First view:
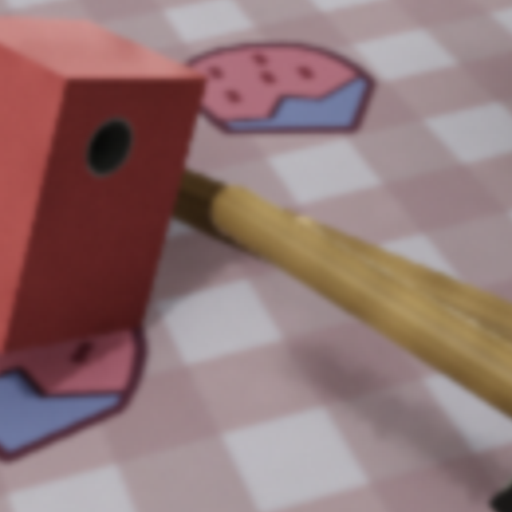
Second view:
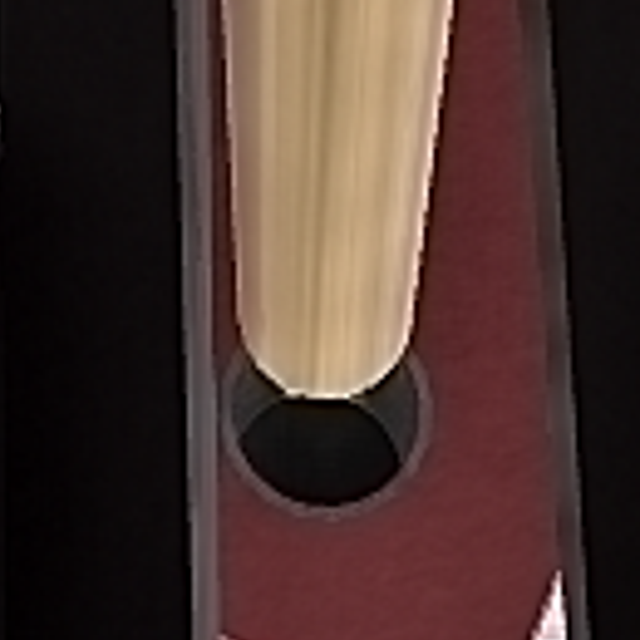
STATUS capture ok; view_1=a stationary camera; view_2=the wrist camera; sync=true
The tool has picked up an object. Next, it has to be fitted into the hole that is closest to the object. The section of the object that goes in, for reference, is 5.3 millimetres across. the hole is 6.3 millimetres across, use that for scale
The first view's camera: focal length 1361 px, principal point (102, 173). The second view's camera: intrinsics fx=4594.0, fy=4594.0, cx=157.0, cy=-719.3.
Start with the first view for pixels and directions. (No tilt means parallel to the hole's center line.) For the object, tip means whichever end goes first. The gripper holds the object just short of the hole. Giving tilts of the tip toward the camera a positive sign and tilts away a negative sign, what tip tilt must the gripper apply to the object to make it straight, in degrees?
-4°
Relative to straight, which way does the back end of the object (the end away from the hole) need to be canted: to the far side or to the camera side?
Camera side
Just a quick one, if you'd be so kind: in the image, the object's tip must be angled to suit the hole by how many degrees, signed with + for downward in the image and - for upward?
+3°
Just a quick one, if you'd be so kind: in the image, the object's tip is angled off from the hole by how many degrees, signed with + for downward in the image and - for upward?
-3°
